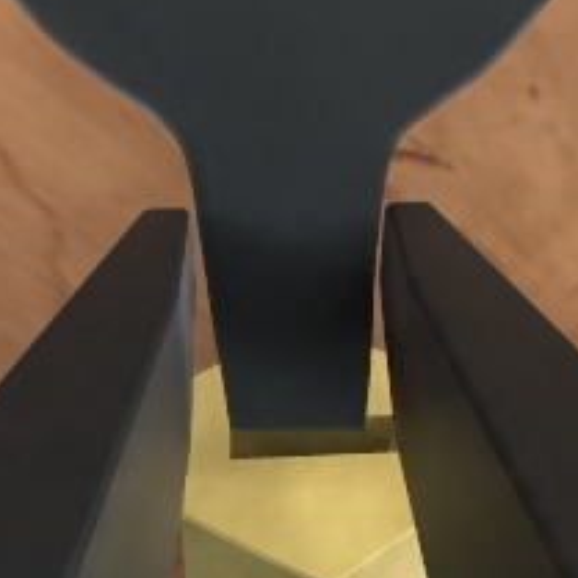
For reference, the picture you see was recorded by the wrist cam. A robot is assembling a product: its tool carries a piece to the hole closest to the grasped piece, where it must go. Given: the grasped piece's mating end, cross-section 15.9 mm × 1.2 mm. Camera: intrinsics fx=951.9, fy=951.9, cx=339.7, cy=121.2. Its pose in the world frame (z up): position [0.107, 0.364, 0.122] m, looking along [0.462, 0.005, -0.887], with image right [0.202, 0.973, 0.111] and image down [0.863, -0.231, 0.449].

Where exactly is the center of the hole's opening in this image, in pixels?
[315, 436]

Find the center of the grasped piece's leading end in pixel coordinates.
[297, 425]

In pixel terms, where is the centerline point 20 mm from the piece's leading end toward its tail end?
[291, 282]

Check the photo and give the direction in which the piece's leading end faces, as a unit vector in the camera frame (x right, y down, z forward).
[0.01, 0.85, 0.53]

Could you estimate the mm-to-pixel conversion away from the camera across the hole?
7.7

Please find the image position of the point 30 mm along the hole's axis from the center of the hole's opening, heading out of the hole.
[332, 260]

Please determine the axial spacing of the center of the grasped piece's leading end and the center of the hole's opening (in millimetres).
9.3

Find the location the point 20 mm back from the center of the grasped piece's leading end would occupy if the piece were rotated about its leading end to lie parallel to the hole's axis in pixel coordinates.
[307, 302]

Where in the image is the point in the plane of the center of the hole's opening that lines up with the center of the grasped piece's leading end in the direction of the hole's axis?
[294, 473]

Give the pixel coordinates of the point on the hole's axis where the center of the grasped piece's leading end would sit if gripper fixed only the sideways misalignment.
[319, 389]

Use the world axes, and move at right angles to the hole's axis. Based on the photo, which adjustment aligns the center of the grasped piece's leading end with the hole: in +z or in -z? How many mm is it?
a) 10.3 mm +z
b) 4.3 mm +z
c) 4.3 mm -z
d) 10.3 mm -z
c

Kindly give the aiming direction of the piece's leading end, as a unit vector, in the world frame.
[0.98, -0.18, -0.09]

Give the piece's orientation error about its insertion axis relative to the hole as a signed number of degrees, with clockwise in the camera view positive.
6°

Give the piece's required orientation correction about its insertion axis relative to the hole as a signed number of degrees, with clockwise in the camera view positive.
-6°

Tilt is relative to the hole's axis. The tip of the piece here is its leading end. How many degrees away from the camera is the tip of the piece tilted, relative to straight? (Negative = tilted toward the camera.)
-7°

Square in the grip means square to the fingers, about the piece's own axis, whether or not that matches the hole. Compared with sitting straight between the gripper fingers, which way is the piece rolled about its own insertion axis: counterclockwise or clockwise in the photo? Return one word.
clockwise

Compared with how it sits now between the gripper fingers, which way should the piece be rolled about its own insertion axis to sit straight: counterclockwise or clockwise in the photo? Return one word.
counterclockwise

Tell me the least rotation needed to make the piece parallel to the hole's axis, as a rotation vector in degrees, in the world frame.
[1, 8, -4]

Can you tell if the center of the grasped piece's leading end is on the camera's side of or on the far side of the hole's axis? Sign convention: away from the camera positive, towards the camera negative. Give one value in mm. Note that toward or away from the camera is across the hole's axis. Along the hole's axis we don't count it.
-4.8

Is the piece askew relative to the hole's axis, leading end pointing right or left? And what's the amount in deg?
5° right

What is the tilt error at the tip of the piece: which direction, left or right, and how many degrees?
Right, 5°
